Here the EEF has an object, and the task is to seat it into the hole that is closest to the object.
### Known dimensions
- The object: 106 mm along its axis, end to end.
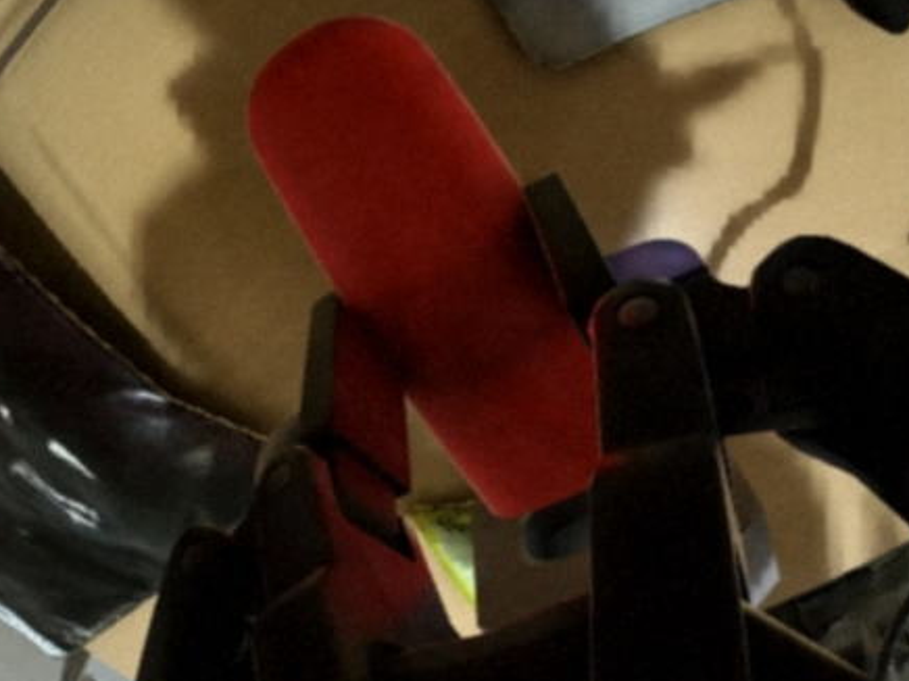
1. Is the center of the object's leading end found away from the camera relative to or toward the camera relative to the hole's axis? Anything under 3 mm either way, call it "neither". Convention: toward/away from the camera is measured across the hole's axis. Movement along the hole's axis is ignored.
Toward
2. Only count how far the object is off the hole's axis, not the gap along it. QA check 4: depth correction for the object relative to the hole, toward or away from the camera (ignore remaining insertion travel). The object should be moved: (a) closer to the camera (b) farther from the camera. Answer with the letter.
b
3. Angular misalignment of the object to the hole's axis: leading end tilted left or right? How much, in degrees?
Right, 1.1°
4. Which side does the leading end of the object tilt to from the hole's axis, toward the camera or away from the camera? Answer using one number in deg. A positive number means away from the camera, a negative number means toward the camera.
0.5
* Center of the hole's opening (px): (598, 509)
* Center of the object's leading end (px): (569, 467)
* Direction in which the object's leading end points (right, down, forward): [0.44, 0.68, 0.58]
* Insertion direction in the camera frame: [0.43, 0.70, 0.58]
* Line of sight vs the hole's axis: 46.0°
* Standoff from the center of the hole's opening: 31.0 mm
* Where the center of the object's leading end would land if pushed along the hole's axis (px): (614, 544)
